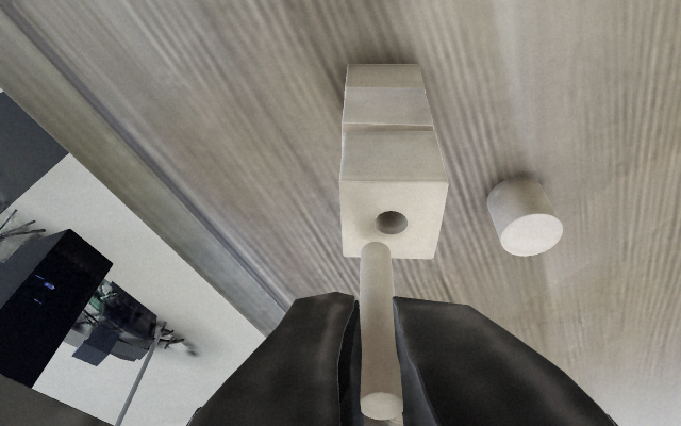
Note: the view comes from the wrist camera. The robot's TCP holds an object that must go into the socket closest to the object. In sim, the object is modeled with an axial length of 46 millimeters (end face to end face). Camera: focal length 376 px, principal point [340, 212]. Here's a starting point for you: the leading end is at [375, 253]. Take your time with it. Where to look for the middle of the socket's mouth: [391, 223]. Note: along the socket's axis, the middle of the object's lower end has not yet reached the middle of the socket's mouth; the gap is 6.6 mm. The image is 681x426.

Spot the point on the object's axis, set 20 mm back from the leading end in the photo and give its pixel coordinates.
[377, 302]

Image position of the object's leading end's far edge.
[376, 264]

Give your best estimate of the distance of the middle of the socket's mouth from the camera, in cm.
11.0 cm

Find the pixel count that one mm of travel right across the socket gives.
3.5

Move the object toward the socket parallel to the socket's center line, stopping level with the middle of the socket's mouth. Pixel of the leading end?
[375, 236]

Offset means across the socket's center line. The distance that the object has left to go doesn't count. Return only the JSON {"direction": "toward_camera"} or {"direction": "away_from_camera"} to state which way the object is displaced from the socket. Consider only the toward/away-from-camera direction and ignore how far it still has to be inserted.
{"direction": "away_from_camera"}

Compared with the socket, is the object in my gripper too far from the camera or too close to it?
It's too far from the camera.

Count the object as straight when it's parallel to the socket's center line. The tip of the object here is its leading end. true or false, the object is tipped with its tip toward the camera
false

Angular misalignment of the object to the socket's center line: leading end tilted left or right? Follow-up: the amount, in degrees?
left, 1°
